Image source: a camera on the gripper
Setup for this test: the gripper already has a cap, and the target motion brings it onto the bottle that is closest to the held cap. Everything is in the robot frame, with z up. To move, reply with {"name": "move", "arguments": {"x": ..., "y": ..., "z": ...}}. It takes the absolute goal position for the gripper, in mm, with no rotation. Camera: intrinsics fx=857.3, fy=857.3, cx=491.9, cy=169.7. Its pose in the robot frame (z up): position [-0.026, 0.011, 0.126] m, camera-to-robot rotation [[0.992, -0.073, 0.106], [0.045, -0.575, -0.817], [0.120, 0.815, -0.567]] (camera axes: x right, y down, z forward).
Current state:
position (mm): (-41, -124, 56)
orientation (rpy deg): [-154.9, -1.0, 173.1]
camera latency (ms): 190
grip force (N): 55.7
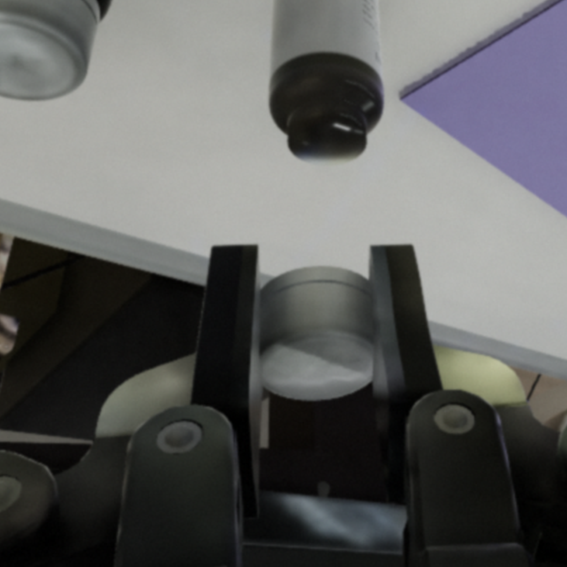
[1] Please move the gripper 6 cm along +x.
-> {"name": "move", "arguments": {"x": 19, "y": -124, "z": 56}}
